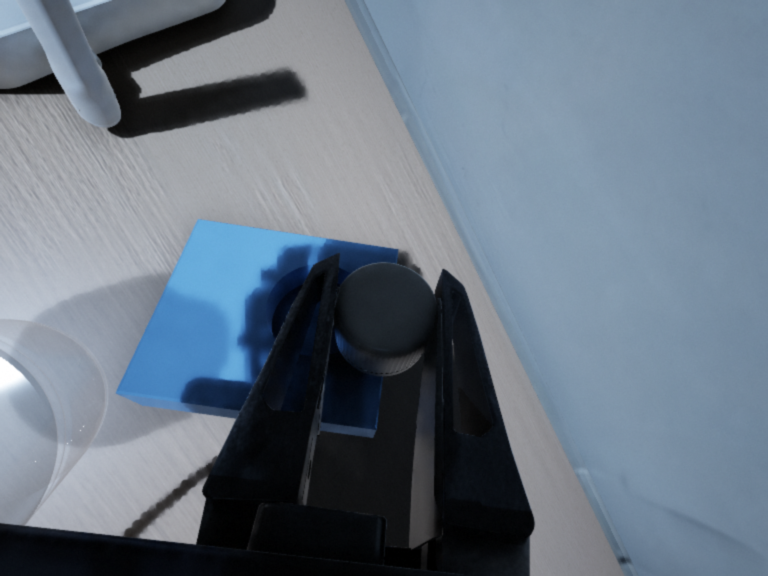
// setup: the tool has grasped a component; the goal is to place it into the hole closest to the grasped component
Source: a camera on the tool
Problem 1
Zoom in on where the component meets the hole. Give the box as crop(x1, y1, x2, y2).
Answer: crop(140, 136, 580, 576)
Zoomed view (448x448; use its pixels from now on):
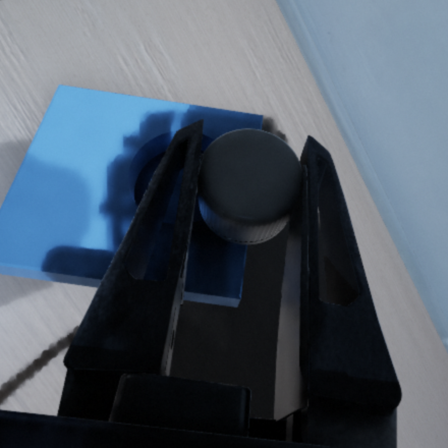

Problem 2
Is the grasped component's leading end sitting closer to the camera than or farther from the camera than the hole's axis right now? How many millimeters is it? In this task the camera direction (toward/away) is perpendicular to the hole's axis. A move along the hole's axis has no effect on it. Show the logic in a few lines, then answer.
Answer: Leading end at [246, 198], hole at [181, 174]
Gap along the axis ≈ 2.2 mm
Pushed straight in, it lands at [245, 200]
Its miss has a component of 25.7 px closer to the camera
Scale that way ≈ 2.81 px/mm
Offset = 25.7 / 2.81 = 9.1 mm
=> closer, 9.1 mm

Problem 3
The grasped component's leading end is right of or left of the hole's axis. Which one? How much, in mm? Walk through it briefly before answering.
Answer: Leading end at [246, 198], hole at [181, 174]
Gap along the axis ≈ 2.2 mm
Pushed straight in, it lands at [245, 200]
Its miss has a component of 64.6 px right
Scale that way ≈ 3.09 px/mm
Offset = 64.6 / 3.09 = 20.9 mm
=> right, 20.9 mm
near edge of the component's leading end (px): [247, 244]
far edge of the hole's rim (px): [184, 130]
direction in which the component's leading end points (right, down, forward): [-0.08, 0.48, 0.88]
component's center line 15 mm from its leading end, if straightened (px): [250, 177]
